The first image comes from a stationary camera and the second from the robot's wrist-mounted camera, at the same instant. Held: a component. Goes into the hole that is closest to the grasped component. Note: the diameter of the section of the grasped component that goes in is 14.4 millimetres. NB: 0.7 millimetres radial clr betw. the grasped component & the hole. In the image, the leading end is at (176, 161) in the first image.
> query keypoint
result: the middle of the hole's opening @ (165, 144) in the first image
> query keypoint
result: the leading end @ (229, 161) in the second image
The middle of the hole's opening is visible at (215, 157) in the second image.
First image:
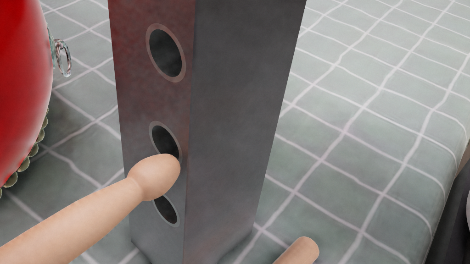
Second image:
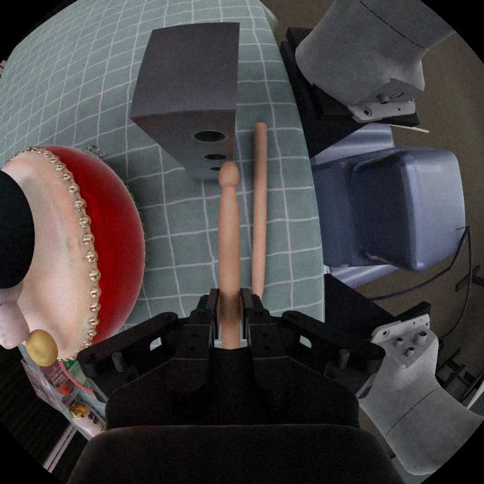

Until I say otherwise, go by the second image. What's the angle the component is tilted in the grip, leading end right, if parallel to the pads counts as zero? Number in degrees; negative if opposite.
0
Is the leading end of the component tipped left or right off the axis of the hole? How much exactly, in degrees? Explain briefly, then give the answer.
Leading end at (229, 161)
50 mm back along its center line: (229, 233)
If it were straight, that would be at (227, 233)
The difference has a component of 1.4 px right
At about 1.46 px/mm, that's 1.4 / 1.46 = 1.0 mm
Its tail end leans asin(1.0 / 50) = 1° that way, so its leading end points left
=> left, 1 deg
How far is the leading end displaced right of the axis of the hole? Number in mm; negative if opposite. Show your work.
Leading end at (229, 161), hole at (215, 157)
Gap along the axis ≈ 2.9 mm
Pushed straight in, it lands at (229, 157)
Its miss has a component of 13.8 px right
Scale that way ≈ 1.45 px/mm
Offset = 13.8 / 1.45 = 9.5 mm
=> 9.5
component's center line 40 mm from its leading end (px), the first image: (79, 225)
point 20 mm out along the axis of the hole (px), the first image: (121, 170)
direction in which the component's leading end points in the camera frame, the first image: [0.67, -0.46, 0.58]
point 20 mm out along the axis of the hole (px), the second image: (214, 185)
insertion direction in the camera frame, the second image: [0.02, -0.99, -0.14]
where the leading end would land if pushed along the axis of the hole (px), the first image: (182, 157)
